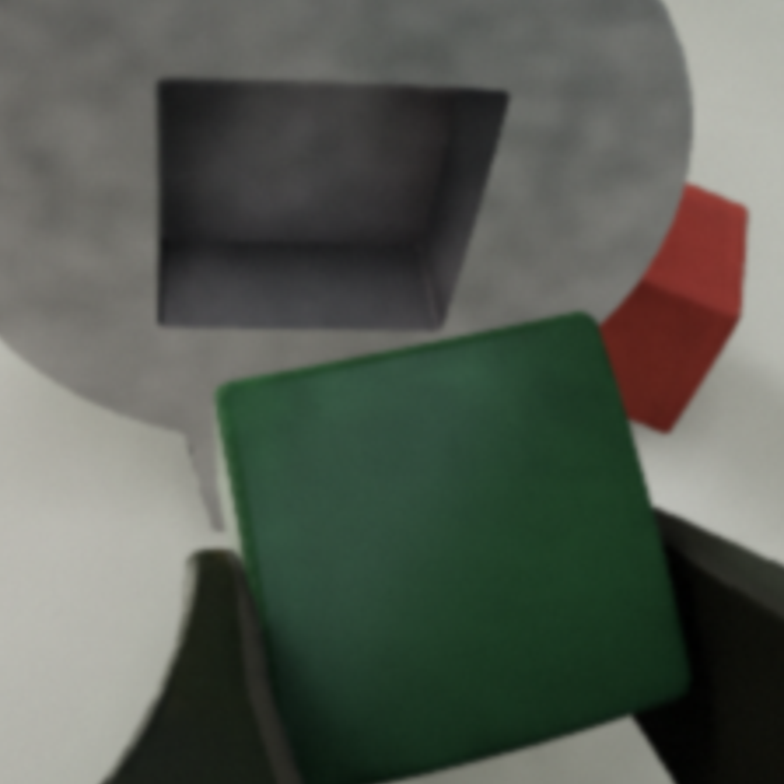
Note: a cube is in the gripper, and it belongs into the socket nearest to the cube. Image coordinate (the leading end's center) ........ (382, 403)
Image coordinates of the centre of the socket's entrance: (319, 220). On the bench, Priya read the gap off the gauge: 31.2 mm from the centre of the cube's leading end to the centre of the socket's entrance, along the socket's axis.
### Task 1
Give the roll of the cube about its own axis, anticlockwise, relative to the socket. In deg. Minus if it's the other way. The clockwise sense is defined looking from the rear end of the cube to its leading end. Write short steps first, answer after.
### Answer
Across its leading end, its midline runs from (214, 435) to (537, 369)
Matched to the socket, that would run from (214, 431) to (532, 375)
So it's rolled about 5° anticlockwise
Answer: 5
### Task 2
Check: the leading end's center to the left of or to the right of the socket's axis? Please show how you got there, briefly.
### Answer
Leading end at (382, 403), socket at (319, 220)
Gap along the axis ≈ 31.2 mm
Pushed straight in, it lands at (357, 251)
Its miss has a component of 32.0 px to the right
Scale that way ≈ 6.09 px/mm
Offset = 32.0 / 6.09 = 5.3 mm
Answer: Right
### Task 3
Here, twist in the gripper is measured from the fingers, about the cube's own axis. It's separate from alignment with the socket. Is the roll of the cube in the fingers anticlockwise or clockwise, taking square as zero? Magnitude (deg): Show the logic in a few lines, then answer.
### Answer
Across its leading end, its midline runs from (214, 435) to (537, 369)
Square in the fingers, that would run from (215, 430) to (530, 376)
So it's rolled about 7° anticlockwise
Answer: Anticlockwise, 7°
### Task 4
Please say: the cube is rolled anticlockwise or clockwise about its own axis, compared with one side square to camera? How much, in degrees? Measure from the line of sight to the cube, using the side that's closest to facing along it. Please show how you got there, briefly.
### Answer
Across its leading end, its midline runs from (214, 435) to (537, 369)
Square to the camera, that would run from (218, 444) to (545, 358)
So it's rolled about 13° clockwise
Answer: Clockwise, 13°
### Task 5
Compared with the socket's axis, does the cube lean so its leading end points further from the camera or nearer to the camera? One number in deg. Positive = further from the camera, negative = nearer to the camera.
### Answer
-21
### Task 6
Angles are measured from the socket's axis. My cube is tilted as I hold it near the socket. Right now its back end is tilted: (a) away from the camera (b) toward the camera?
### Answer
a
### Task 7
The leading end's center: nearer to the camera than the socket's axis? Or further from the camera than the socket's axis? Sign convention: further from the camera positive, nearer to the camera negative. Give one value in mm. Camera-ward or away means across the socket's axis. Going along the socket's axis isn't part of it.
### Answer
8.3
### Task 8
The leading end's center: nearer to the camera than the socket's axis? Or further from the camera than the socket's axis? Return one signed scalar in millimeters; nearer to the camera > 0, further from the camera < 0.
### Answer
-8.3
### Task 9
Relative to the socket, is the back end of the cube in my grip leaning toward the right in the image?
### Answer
Yes
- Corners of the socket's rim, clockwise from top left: (155, 78), (511, 90), (441, 331), (157, 327)
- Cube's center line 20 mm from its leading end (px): (413, 538)
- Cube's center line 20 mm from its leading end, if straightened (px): (398, 524)
